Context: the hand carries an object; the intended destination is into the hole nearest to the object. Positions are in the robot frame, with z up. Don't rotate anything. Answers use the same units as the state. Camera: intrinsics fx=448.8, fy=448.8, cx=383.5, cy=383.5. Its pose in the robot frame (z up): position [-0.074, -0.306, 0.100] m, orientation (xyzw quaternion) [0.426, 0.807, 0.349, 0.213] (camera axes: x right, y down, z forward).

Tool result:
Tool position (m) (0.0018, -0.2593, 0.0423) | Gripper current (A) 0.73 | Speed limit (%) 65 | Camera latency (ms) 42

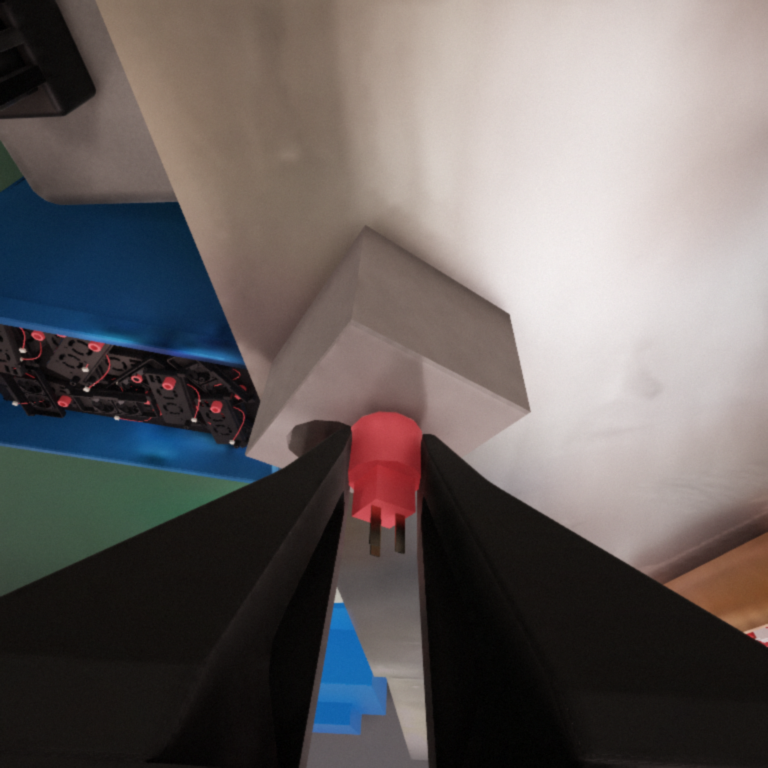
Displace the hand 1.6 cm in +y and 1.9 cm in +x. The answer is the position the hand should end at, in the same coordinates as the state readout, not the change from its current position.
(0.0208, -0.2433, 0.0423)
